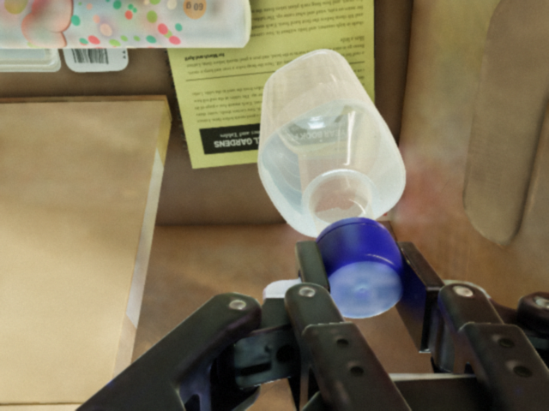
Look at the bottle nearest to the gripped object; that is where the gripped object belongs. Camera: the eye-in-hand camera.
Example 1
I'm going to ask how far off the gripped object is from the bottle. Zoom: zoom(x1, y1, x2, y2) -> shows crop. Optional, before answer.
zoom(270, 170, 430, 330)
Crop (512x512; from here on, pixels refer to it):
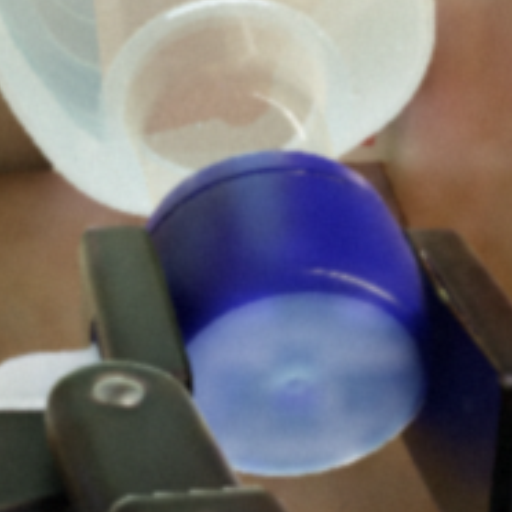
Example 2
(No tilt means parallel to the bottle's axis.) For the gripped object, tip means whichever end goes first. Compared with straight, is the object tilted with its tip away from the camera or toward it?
It's tilted with its tip toward the camera.
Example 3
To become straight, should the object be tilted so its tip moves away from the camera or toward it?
It should be tilted so its tip moves away from the camera.
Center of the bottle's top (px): (244, 186)
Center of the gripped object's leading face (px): (264, 247)
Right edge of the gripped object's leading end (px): (391, 219)
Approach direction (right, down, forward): [0.00, -0.48, 0.88]
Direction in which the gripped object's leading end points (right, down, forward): [-0.01, -0.58, 0.82]
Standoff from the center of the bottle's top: 13 mm
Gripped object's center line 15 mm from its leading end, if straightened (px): (285, 328)
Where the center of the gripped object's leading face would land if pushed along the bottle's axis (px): (248, 185)
